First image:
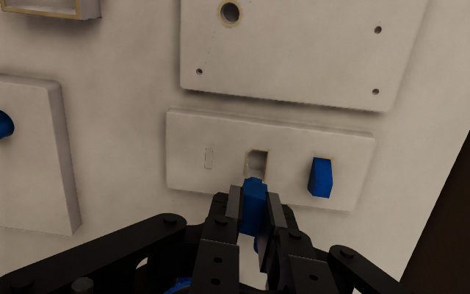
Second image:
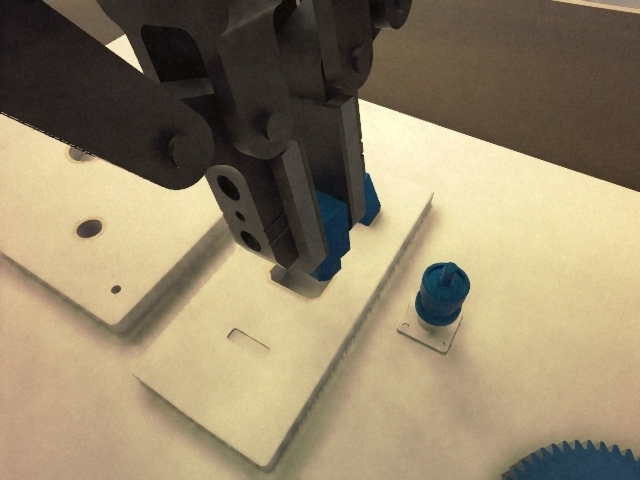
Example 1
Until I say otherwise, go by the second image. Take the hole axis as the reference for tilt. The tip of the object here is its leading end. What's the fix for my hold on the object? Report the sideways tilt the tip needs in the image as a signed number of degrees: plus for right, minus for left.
-4.1°

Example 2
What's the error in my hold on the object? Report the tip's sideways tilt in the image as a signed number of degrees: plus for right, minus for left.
4.1°

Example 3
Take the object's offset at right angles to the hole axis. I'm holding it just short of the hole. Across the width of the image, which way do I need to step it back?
To the left.

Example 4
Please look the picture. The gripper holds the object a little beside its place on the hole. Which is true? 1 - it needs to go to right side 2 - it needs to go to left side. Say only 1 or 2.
2

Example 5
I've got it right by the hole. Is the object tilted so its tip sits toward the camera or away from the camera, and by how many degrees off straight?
Tip toward the camera, 5.6°

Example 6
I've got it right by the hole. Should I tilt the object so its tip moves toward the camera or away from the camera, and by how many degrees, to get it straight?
Tip away from the camera, 5.6°

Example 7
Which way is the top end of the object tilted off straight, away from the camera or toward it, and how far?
Away from the camera, 5.6 degrees

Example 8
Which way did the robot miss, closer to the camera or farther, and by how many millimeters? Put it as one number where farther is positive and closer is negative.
-6 mm

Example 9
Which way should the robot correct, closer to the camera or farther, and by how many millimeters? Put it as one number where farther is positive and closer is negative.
+6 mm

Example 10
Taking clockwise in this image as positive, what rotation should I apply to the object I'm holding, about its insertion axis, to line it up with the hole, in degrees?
-10.9°

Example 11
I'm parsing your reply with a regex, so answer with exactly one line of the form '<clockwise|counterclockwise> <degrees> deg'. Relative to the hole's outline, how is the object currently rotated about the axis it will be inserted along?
clockwise 10.9 deg
